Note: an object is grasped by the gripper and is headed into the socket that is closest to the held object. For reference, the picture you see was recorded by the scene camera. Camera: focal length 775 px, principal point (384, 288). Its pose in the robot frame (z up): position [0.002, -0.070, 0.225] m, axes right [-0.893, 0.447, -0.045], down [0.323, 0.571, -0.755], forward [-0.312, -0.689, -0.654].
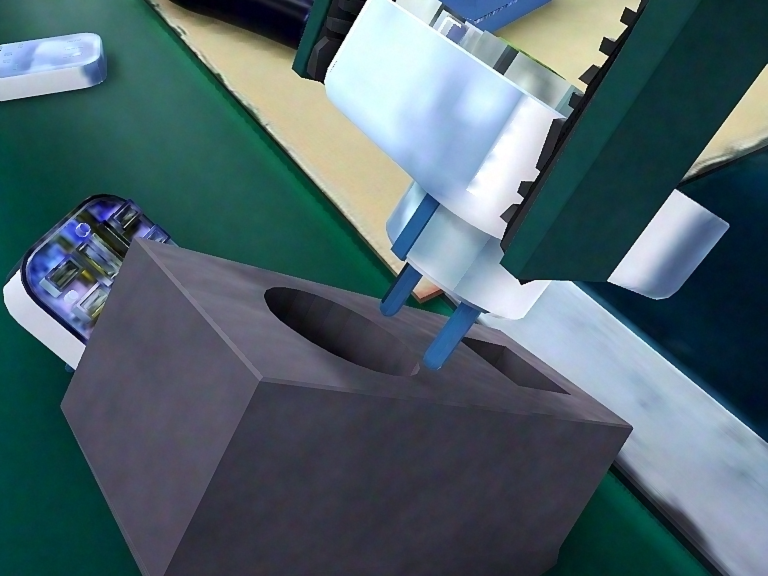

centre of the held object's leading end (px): (405, 339)
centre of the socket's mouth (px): (343, 329)
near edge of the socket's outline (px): (327, 351)
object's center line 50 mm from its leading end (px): (536, 151)
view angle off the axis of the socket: 74°
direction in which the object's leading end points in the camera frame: [-0.53, 0.79, 0.31]
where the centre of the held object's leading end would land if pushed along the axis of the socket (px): (393, 361)
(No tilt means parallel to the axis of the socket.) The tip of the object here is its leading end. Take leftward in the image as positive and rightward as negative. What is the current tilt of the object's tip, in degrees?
6°
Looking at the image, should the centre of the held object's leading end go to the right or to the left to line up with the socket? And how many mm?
left, 13.7 mm
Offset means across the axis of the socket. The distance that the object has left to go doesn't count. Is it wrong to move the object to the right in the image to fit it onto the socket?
Yes
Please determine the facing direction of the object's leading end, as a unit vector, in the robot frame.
[0.63, 0.01, -0.77]
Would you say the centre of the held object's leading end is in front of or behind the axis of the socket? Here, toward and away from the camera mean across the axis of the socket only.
in front
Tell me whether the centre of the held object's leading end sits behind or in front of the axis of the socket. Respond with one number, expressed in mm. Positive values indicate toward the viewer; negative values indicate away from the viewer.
4.1
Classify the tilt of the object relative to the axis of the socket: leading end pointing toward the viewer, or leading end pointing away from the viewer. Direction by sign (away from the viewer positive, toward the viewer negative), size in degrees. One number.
6
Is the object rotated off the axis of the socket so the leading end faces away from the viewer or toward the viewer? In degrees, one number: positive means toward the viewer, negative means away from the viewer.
-6
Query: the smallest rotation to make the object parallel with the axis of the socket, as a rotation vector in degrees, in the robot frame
[7, 0, 5]
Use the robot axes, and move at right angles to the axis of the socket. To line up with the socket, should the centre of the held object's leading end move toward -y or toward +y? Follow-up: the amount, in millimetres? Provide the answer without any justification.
-y, 12.2 mm
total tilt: 9°
